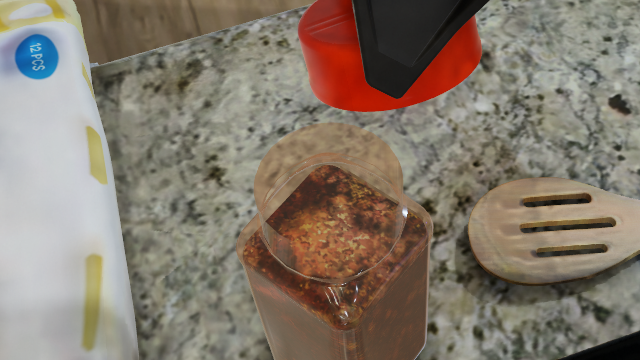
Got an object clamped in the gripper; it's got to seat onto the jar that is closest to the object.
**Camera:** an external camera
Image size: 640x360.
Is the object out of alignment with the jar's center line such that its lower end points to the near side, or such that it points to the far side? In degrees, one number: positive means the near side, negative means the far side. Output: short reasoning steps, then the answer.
Lower end at (394, 65)
10 mm back along its center line: (388, 38)
If it were straight, that would be at (394, 44)
The difference has a component of 8.6 px to the far side
At about 2.34 px/mm, that's 8.6 / 2.34 = 3.7 mm
Its tail end leans asin(3.7 / 10) = 22° that way, so its lower end points to the near side
Final answer: 22
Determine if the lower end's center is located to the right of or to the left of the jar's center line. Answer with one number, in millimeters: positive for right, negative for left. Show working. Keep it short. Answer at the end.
Lower end at (394, 65), jar at (328, 181)
Gap along the axis ≈ 26.3 mm
Pushed straight on, it lands at (395, 114)
Its miss has a component of 71.0 px right
Scale that way ≈ 2.89 px/mm
Offset = 71.0 / 2.89 = 24.6 mm
Final answer: 24.6
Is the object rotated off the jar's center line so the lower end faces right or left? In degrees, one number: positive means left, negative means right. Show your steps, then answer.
Lower end at (394, 65)
10 mm back along its center line: (388, 38)
If it were straight, that would be at (394, 44)
The difference has a component of 5.0 px left
At about 3.13 px/mm, that's 5.0 / 3.13 = 1.6 mm
Its tail end leans asin(1.6 / 10) = 9° that way, so its lower end points right
Final answer: -9
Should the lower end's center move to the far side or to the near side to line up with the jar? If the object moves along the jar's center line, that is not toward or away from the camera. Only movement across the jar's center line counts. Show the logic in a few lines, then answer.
Lower end at (394, 65), jar at (328, 181)
Gap along the axis ≈ 26.3 mm
Pushed straight on, it lands at (395, 114)
Its miss has a component of 62.9 px to the far side
Scale that way ≈ 2.35 px/mm
Offset = 62.9 / 2.35 = 26.8 mm
Final answer: Near side
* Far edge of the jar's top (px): (326, 121)
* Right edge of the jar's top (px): (404, 176)
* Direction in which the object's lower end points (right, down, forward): [0.24, 0.80, 0.55]
